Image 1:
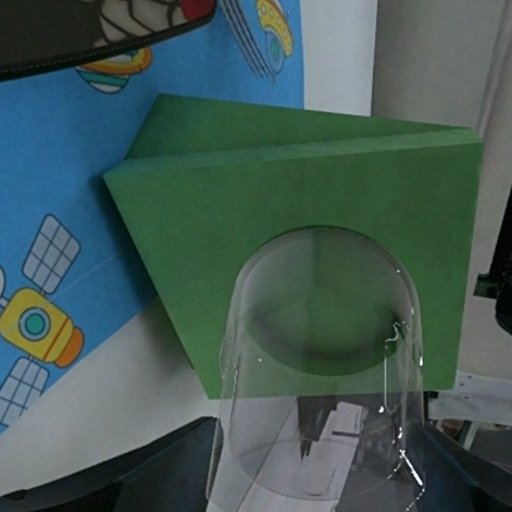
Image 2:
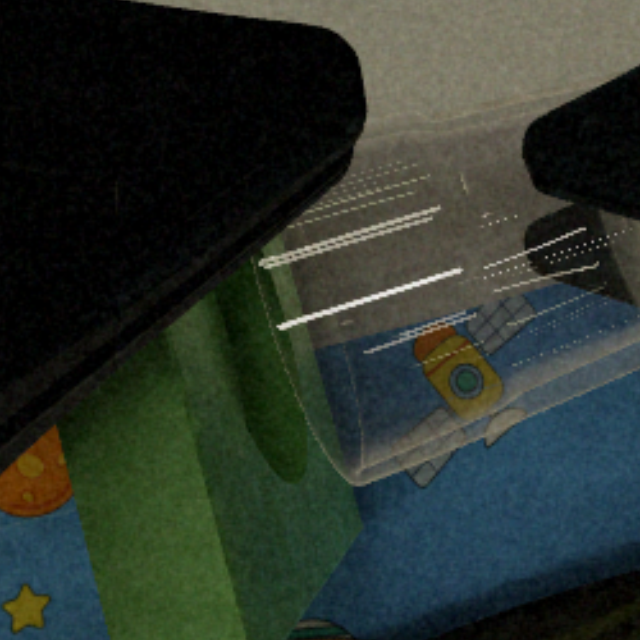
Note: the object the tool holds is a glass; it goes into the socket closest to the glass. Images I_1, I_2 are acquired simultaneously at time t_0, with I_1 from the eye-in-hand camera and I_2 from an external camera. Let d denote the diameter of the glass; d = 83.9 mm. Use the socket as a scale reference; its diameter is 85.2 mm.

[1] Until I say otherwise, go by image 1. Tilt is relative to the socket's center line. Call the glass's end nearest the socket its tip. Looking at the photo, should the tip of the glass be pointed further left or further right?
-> It should be pointed further right.
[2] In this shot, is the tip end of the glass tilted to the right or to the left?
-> It's tilted to the left.
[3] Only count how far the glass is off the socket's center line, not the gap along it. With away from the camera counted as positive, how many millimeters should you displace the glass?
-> 6 mm
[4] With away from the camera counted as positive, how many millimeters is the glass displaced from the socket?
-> -6 mm
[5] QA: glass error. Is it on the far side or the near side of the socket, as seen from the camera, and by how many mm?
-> Near side, 6 mm
